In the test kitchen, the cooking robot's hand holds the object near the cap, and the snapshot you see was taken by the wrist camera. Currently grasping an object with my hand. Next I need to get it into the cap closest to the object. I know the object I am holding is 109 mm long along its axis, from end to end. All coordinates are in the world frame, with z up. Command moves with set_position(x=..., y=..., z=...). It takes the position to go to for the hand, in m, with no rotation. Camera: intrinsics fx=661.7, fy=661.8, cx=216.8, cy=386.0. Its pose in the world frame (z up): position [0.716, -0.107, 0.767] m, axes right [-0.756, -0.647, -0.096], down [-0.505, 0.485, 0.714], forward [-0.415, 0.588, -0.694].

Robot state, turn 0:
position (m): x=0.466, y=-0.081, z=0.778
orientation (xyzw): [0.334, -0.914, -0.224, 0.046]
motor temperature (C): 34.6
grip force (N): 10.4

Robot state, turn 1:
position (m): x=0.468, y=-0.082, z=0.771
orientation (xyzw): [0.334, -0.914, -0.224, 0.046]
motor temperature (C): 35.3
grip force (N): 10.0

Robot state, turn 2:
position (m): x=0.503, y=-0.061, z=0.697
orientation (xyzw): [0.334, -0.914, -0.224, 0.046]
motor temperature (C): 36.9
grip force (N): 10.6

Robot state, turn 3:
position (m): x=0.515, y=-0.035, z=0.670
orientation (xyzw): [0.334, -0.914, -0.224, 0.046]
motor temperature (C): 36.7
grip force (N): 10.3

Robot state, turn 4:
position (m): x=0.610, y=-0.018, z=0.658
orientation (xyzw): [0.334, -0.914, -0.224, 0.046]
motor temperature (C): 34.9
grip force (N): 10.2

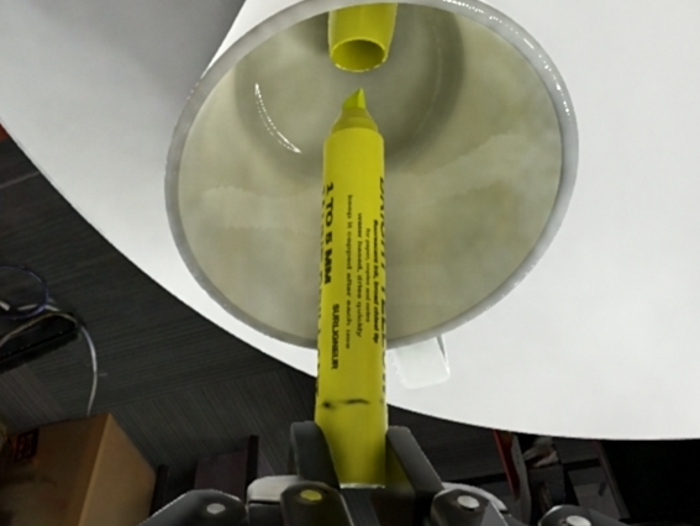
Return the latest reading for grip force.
10.2 N
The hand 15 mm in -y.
set_position(x=0.610, y=-0.033, z=0.658)
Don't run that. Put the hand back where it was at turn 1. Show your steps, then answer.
Now at x=0.610, y=-0.018, z=0.658
Move by x=-0.142, y=-0.064, z=0.113
x: 0.610 - 0.142 = 0.468
y: -0.018 - 0.064 = -0.082
z: 0.658 + 0.113 = 0.771
Final answer: set_position(x=0.468, y=-0.082, z=0.771)
